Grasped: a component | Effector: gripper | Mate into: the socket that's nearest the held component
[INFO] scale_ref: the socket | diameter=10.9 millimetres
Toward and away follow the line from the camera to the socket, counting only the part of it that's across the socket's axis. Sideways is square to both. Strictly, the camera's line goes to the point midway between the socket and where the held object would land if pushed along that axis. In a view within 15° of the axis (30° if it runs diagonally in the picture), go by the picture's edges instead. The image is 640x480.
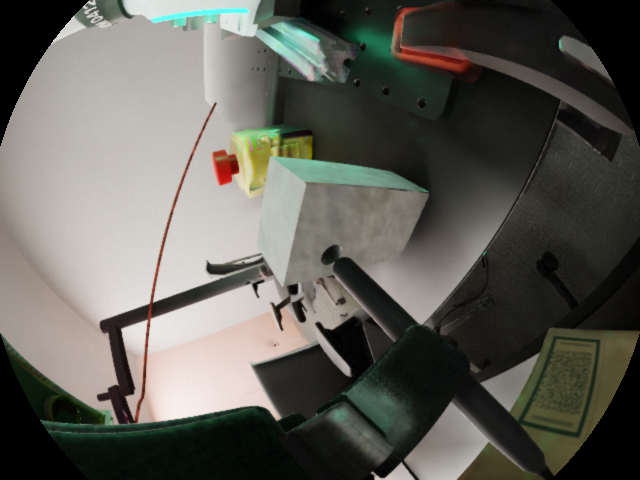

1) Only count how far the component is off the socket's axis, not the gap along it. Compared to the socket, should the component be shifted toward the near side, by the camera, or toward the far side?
Toward the far side, 4.8 mm.
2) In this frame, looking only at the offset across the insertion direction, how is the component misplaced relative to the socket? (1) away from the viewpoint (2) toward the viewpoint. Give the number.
2
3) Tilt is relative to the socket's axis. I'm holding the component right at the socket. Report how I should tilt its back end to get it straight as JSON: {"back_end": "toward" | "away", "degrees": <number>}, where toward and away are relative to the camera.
{"back_end": "away", "degrees": 4}
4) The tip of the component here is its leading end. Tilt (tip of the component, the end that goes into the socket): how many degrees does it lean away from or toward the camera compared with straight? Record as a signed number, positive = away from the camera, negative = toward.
4°
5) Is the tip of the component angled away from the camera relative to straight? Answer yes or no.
yes
